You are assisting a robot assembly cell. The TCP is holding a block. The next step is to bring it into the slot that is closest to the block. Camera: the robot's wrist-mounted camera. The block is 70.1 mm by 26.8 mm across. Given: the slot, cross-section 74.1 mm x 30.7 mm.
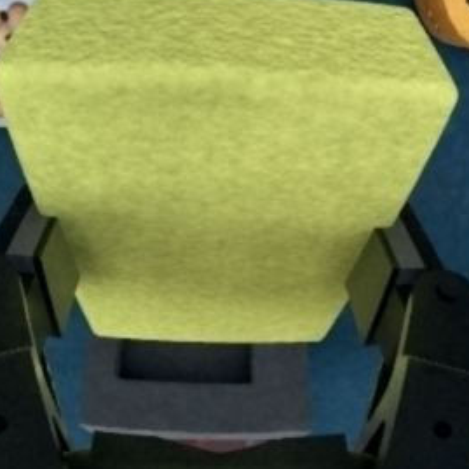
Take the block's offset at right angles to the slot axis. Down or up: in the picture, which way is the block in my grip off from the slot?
down

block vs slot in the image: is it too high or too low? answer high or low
low

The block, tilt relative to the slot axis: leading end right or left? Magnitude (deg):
0°

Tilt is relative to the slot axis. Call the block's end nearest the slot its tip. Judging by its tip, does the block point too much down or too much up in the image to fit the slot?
down

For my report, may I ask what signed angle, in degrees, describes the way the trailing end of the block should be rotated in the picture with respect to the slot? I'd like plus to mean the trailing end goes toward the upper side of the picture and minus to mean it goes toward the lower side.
-2°

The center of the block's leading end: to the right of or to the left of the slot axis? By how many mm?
11 mm right
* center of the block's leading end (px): (209,304)
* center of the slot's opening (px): (184,355)
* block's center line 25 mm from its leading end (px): (211,265)
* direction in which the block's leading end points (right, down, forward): [-0.09, 0.69, 0.71]
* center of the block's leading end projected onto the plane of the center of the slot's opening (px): (203,384)
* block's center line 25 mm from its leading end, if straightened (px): (212,269)
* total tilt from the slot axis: 2°
